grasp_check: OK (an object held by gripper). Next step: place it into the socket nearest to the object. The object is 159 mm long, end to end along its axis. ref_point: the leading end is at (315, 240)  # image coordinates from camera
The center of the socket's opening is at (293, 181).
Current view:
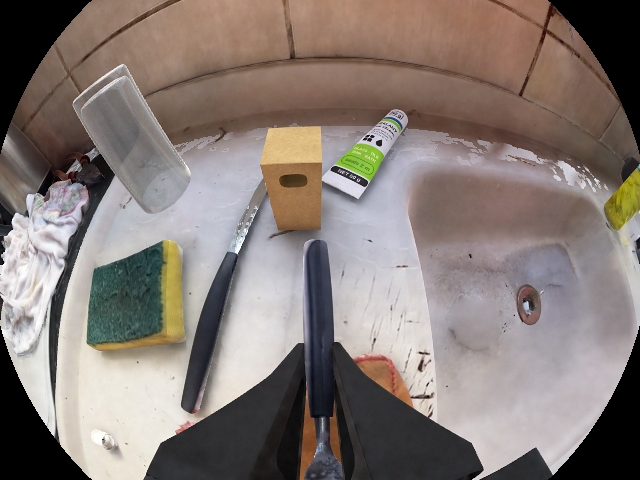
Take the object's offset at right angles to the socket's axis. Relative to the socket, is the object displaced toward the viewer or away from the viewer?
Away from the viewer
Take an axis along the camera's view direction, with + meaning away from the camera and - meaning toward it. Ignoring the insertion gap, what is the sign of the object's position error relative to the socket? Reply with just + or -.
+
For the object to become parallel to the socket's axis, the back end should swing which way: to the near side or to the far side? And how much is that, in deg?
Far side, 1 degree
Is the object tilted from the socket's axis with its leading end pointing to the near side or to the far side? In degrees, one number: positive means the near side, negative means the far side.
-1
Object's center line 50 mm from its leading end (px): (318, 337)
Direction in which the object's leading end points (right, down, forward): [-0.03, -0.87, 0.49]
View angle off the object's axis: 61 degrees
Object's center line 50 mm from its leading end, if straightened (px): (317, 337)
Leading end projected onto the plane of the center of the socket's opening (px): (315, 195)
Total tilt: 1 degree
